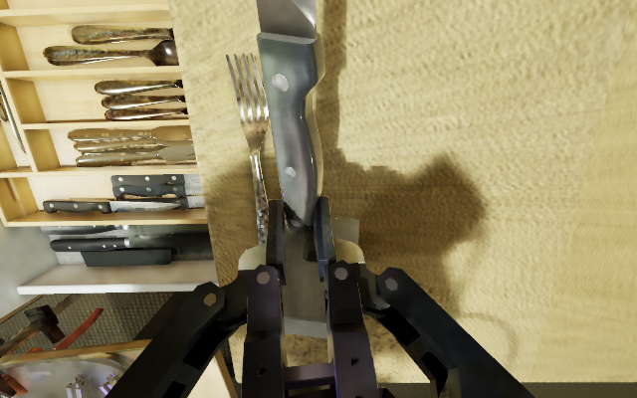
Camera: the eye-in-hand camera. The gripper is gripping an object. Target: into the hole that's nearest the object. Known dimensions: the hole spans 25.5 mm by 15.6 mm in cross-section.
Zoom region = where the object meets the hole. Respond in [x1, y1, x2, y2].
[210, 110, 390, 290]
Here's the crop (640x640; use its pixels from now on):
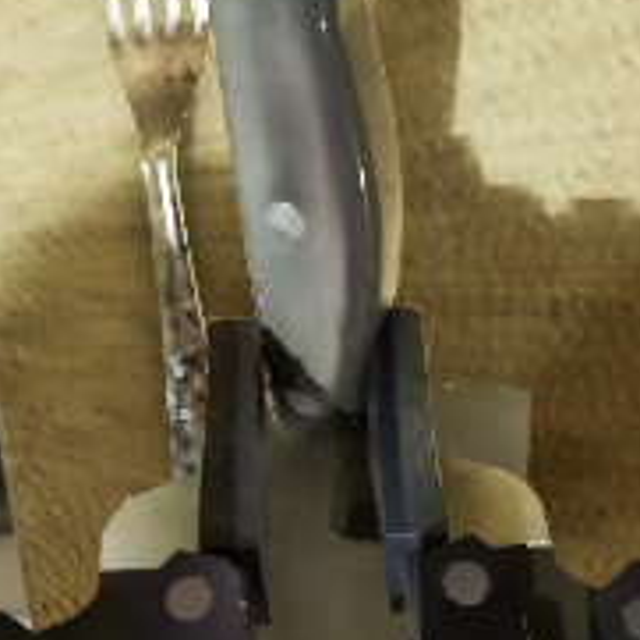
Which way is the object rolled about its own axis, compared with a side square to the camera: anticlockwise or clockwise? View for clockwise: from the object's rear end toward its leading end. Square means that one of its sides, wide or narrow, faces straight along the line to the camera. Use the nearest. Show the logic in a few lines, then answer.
Across its leading end, its midline runs from [303, 426] to [381, 450]
Square to the camera, that would run from [300, 441] to [383, 435]
So it's rolled about 25° clockwise
=> Clockwise
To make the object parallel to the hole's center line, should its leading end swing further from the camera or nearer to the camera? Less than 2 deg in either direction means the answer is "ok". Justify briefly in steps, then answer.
If it were straight, the object would be seen about 32° from end-on
It's seen about 33° from end-on
Its rear end leans 33 - 32 = 1° further from the camera, so its leading end points nearer to the camera
=> ok
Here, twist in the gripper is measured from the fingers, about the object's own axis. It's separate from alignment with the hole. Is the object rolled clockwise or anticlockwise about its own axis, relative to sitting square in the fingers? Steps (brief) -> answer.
Across its leading end, its midline runs from [303, 426] to [381, 450]
Square in the fingers, that would run from [300, 442] to [383, 435]
So it's rolled about 25° clockwise
=> Clockwise
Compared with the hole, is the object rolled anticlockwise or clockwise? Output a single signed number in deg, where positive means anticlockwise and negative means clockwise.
-12
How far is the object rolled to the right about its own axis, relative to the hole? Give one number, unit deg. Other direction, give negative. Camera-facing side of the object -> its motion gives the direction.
-12
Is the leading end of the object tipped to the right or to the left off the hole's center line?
Left
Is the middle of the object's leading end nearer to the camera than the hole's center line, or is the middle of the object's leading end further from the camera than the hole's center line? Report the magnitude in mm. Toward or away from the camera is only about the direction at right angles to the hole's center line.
Further, 11.2 mm
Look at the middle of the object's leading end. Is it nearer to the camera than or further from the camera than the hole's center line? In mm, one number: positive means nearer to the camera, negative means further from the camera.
-11.2
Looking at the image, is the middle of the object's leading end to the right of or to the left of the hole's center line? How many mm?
Left, 9.2 mm
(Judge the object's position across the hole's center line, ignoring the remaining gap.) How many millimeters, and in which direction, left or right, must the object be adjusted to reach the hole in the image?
9.2 mm, right
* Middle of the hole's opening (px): [407, 500]
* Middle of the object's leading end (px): [341, 438]
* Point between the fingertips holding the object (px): [318, 354]
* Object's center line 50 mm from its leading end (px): [327, 228]
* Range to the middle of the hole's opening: 15.6 cm
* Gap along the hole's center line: 4.6 mm
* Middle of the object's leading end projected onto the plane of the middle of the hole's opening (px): [344, 452]
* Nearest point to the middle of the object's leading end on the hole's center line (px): [405, 487]
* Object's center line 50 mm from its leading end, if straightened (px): [298, 234]
